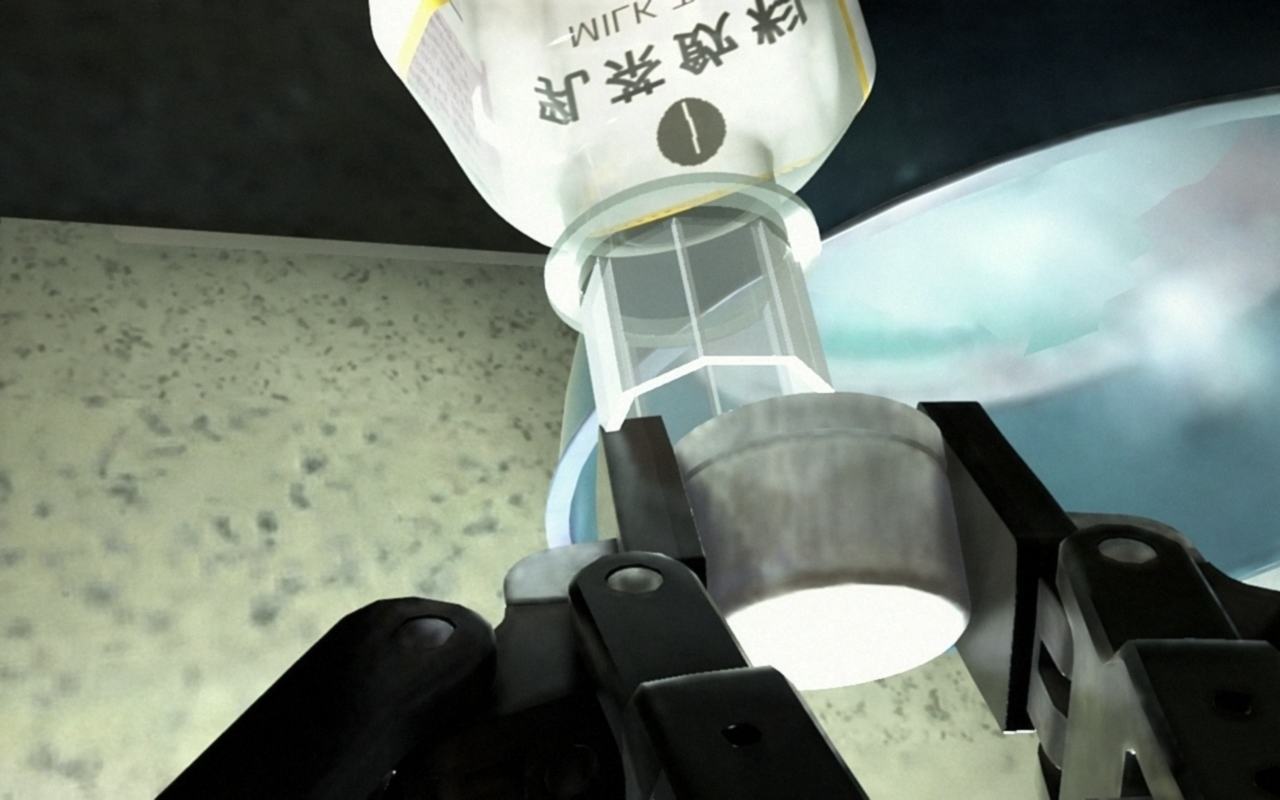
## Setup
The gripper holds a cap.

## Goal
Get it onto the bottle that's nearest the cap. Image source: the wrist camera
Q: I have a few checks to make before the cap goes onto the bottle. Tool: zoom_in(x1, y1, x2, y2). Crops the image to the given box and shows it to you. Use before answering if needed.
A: zoom_in(480, 160, 1120, 800)
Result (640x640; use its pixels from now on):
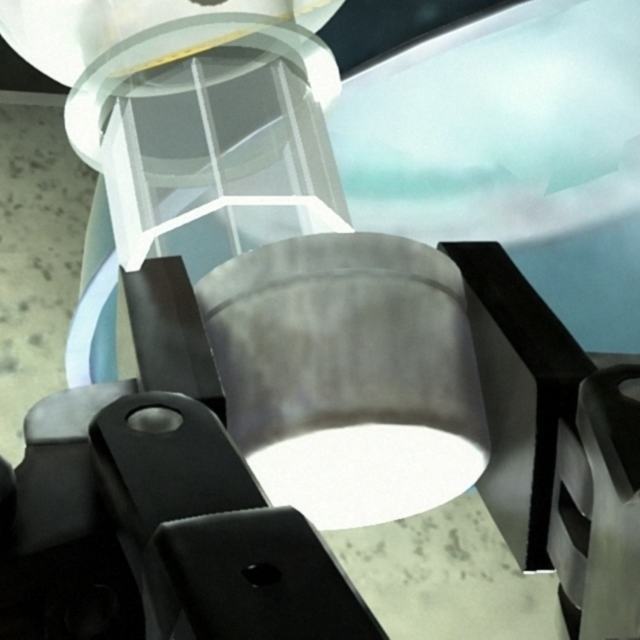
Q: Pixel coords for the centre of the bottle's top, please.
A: [237, 257]
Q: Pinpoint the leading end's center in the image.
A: [320, 299]
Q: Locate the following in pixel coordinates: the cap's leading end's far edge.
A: [331, 356]
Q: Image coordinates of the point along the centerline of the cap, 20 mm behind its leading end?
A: [345, 466]
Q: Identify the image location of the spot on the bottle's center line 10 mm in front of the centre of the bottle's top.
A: [254, 335]
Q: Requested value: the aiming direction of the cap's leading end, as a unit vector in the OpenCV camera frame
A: [-0.08, -0.87, 0.49]
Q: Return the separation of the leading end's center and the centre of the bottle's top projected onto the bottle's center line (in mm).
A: 6 mm
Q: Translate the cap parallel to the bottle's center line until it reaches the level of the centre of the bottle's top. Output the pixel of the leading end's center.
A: [310, 256]
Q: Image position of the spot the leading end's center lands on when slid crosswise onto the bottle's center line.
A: [247, 300]
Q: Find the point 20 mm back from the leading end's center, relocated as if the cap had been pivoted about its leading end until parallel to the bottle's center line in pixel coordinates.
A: [360, 463]
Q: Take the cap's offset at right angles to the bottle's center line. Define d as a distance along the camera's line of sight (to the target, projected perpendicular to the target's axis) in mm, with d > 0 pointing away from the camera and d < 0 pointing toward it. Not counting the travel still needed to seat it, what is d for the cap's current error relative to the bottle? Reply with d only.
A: 4
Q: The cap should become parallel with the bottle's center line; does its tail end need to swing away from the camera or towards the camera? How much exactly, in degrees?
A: 0°
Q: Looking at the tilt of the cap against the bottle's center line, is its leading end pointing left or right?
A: Right
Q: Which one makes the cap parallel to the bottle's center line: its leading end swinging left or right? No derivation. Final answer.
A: Left
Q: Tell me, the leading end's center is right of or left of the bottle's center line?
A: Right
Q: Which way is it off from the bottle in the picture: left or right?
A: Right
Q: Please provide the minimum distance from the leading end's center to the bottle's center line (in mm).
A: 9 mm
